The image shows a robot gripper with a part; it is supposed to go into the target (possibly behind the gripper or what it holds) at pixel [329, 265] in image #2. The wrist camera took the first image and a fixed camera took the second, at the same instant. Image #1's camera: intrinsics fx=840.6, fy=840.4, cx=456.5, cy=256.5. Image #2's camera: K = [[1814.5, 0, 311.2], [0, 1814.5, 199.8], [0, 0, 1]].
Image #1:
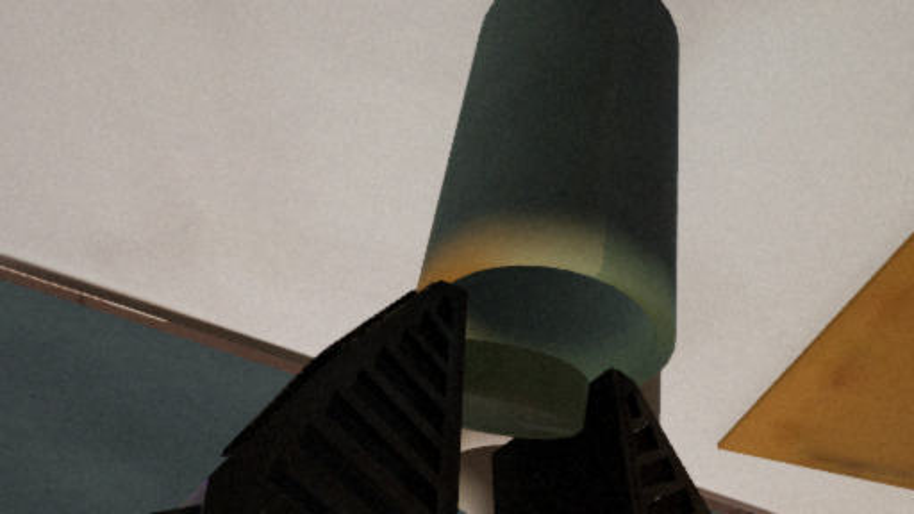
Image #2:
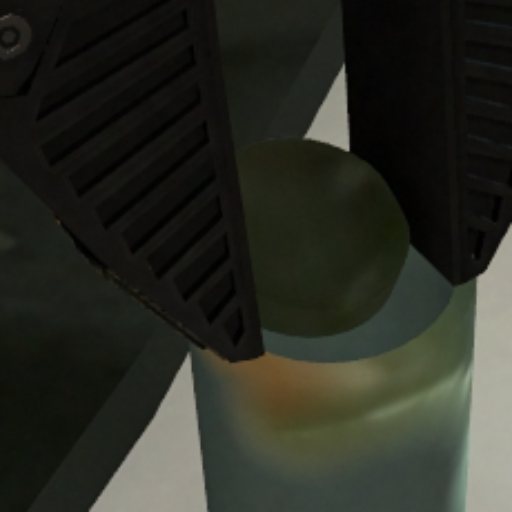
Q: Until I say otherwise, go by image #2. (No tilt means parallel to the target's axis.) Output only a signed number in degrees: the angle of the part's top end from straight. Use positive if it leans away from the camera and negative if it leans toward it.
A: -9
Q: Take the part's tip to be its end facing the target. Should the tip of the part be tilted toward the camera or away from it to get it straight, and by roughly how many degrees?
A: Toward the camera, 9°
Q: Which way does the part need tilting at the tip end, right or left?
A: Right
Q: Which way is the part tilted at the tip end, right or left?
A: Left
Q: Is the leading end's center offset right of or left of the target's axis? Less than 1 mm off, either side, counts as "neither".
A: Left
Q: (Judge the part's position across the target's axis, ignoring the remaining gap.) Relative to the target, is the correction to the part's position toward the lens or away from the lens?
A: Away from the lens
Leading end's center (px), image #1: [494, 367]
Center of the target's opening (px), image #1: [540, 336]
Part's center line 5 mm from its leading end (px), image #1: [489, 402]
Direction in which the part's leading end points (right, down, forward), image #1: [0.17, -0.92, 0.36]
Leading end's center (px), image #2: [295, 250]
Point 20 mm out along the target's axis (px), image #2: [326, 150]
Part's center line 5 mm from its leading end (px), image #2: [304, 227]
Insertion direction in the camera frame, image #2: [0.03, 0.72, 0.69]
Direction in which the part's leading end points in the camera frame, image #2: [-0.22, 0.60, 0.77]
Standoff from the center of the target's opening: 7 mm
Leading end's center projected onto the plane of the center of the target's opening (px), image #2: [297, 290]
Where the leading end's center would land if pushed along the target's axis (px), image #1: [501, 324]
